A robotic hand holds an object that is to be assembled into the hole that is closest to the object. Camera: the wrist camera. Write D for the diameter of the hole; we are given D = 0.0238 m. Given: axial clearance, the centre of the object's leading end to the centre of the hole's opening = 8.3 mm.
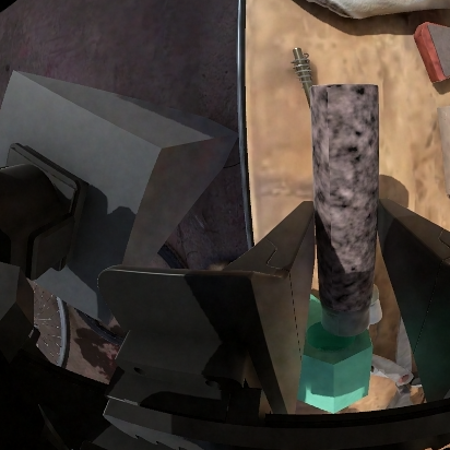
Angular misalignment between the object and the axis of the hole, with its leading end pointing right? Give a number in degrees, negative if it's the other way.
0

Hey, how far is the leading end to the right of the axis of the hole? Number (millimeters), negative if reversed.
6.8

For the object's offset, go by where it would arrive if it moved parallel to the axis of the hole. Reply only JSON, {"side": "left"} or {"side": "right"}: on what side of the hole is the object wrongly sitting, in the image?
{"side": "right"}

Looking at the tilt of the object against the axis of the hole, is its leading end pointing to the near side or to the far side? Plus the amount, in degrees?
far side, 6°

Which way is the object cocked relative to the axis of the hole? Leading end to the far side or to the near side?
far side
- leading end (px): x=345, y=321
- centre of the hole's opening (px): x=330, y=334
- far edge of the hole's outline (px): x=331, y=319
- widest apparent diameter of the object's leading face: 49 px
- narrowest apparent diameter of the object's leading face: 33 px
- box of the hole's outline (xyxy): [305, 320, 355, 351]
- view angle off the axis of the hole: 50°
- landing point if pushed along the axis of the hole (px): x=345, y=334
